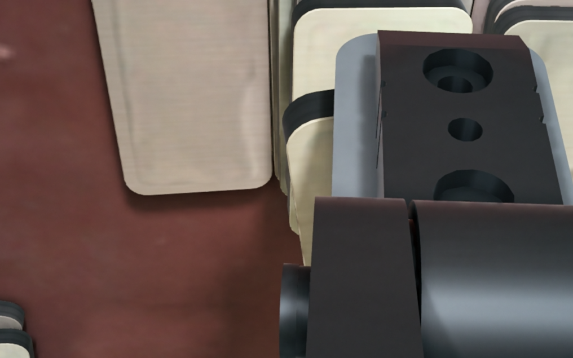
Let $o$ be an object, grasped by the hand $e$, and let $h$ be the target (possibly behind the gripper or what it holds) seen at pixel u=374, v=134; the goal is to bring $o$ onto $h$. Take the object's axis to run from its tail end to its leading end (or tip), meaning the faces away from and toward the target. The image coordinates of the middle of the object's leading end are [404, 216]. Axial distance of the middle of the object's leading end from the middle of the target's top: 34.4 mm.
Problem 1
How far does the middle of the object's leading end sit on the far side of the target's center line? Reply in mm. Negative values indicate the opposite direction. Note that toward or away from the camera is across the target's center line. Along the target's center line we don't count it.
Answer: -11.9
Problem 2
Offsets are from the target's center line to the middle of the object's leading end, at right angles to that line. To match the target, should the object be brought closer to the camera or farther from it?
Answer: Farther
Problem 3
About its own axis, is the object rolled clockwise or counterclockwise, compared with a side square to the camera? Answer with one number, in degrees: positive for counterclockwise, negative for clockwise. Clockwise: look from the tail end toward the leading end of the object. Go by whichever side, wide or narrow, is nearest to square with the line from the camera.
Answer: -9.7
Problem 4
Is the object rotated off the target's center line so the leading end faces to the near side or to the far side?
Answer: near side
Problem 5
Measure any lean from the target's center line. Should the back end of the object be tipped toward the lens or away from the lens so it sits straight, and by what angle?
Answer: Toward the lens, 6.4°
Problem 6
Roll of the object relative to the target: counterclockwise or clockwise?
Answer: counterclockwise
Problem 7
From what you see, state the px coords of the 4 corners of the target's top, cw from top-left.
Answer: [292, 8], [478, 6], [437, 232], [287, 240]
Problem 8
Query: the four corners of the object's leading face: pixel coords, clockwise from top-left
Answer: [277, 96], [526, 59], [495, 302], [314, 332]
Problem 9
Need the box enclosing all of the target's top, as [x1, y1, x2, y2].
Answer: [287, 6, 478, 240]
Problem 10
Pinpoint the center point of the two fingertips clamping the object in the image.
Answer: [413, 247]
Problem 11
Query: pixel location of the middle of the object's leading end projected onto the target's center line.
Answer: [413, 276]
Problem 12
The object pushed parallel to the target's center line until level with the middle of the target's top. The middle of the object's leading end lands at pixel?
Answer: [364, 76]
